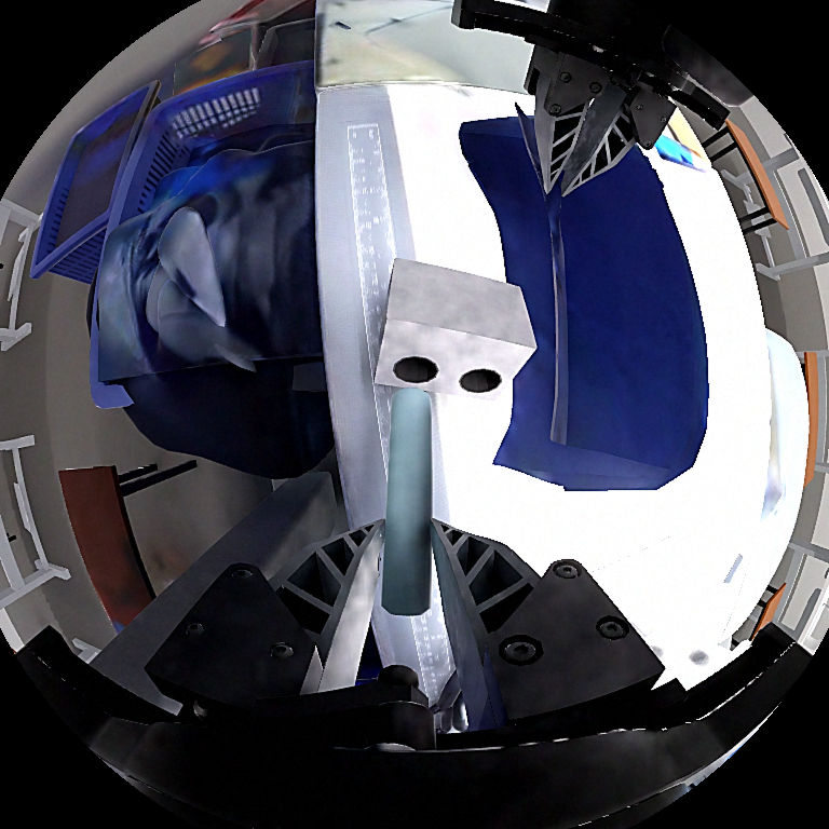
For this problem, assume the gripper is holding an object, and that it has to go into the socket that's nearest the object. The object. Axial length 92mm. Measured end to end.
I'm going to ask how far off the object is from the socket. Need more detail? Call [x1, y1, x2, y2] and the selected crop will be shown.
[310, 300, 520, 510]
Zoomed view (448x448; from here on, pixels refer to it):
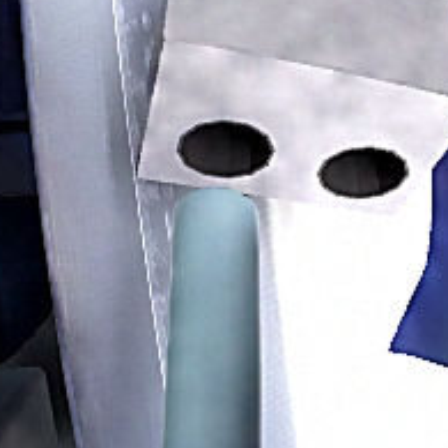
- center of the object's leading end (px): (216, 201)
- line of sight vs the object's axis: 57°

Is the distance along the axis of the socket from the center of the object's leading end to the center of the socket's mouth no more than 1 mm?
no
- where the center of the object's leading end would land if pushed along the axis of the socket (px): (218, 154)
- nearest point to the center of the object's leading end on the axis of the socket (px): (223, 197)
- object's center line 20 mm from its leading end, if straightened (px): (212, 287)
